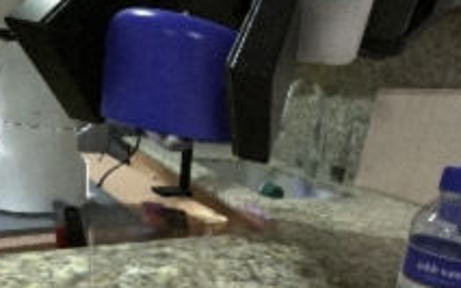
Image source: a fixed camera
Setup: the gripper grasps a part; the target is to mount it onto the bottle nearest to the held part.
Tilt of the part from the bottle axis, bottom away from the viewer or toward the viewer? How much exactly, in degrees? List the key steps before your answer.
If it were straight, the part would be seen about 86° from end-on
It's seen about 85° from end-on
Its rear end leans 86 - 85 = 1° toward the viewer, so its bottom points away from the viewer
=> away, 1°

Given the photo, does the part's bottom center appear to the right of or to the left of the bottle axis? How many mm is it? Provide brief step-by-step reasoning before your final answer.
Bottom at x=182, y=129, bottle at x=153, y=226
Gap along the axis ≈ 22.1 mm
Pushed straight on, it lands at x=175, y=225
Its miss has a component of 21.5 px to the right
Scale that way ≈ 4.62 px/mm
Offset = 21.5 / 4.62 = 4.7 mm
=> right, 4.7 mm
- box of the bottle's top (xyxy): [88, 210, 210, 248]
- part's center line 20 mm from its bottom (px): x=194, y=29
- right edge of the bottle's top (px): x=211, y=228
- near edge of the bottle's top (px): x=150, y=249
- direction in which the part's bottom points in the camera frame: [-0.19, 0.95, 0.25]
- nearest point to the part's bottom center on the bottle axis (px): x=159, y=126
